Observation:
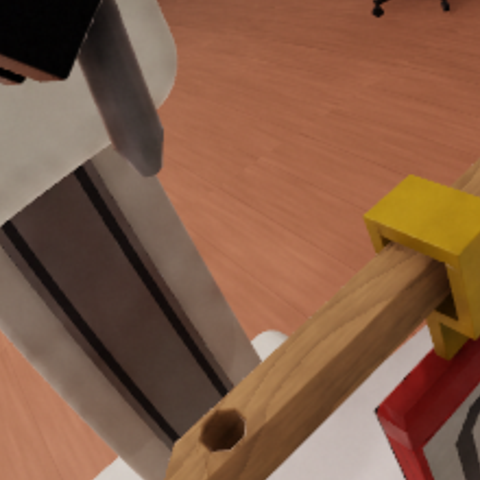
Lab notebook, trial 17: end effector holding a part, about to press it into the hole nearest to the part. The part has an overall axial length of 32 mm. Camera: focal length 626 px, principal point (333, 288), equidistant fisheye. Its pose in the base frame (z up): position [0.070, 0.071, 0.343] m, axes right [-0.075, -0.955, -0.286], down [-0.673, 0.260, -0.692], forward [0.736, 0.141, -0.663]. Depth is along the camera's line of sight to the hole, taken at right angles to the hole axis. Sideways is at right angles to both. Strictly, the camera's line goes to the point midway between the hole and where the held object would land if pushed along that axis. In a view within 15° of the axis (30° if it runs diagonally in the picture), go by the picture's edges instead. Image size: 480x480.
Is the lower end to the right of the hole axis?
yes
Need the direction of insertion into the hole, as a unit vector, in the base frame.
[0.00, 0.00, -1.00]
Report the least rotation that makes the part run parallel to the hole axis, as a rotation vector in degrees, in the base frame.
[-2, -10, 0]
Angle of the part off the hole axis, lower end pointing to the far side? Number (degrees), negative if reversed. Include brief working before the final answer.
Lower end at (153, 173)
10 mm back along its center line: (116, 83)
If it were straight, that would be at (108, 91)
The difference has a component of 4.0 px to the far side
At about 2.94 px/mm, that's 4.0 / 2.94 = 1.4 mm
Its top leans asin(1.4 / 10) = 8° that way, so its lower end points to the near side
Final answer: -8
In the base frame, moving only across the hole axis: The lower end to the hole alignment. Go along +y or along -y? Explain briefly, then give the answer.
Move right ≈ -9.2 mm, along [0.46, -0.89, 0.00]
Move to the far side ≈ -2.0 mm, along [0.89, 0.46, 0.00]
y: -9.2 × -0.89 + -2.0 × 0.46 = 7.3 mm
Final answer: +y
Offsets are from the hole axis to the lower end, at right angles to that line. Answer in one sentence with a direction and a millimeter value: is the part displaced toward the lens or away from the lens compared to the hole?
It is displaced 2.0 mm away from the lens.
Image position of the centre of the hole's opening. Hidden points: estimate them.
(223, 429)
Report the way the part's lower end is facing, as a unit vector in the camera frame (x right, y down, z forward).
[0.26, 0.81, 0.53]
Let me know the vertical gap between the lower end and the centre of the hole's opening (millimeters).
35.3 mm
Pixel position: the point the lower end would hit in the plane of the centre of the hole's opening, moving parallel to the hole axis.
(273, 382)
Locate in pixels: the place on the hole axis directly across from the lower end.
(79, 230)
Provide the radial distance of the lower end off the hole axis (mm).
9.4 mm
